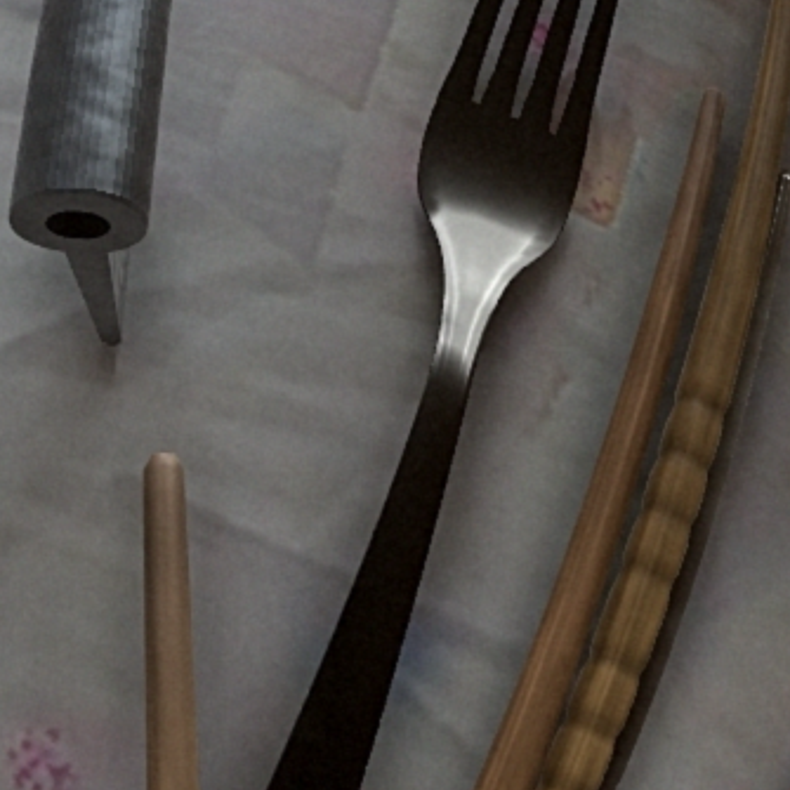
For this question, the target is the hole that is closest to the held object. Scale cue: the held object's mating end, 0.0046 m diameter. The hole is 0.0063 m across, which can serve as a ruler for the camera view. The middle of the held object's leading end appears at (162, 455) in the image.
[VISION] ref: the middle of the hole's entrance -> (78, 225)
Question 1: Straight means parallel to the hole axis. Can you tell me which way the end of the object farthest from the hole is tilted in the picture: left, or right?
Right
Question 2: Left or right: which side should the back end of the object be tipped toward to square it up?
Left
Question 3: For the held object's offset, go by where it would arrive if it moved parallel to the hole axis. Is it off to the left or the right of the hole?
right
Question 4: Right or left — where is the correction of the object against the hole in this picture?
Left
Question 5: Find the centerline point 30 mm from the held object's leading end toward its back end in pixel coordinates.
(172, 767)
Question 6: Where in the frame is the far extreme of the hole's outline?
(78, 239)
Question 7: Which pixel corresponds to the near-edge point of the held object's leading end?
(164, 450)
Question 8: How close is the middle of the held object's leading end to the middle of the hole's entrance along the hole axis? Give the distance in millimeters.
23.2 mm
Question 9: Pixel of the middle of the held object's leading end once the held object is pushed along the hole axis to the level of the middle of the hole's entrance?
(180, 241)
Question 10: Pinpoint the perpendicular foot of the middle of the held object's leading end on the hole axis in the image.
(55, 443)
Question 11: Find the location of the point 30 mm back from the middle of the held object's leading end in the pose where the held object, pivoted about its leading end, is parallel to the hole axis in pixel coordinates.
(140, 767)
